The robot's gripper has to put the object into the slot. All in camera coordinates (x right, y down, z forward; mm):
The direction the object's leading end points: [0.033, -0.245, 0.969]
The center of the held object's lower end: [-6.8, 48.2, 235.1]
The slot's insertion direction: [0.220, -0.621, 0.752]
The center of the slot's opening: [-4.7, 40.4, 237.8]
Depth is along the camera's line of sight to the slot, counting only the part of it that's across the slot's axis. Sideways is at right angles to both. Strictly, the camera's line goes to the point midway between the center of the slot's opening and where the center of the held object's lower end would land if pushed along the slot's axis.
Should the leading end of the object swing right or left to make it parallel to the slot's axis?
Right

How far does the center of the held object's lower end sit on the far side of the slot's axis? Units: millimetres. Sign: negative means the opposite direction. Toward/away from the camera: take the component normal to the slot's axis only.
4.3

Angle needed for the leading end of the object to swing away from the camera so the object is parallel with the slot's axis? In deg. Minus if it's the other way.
-27
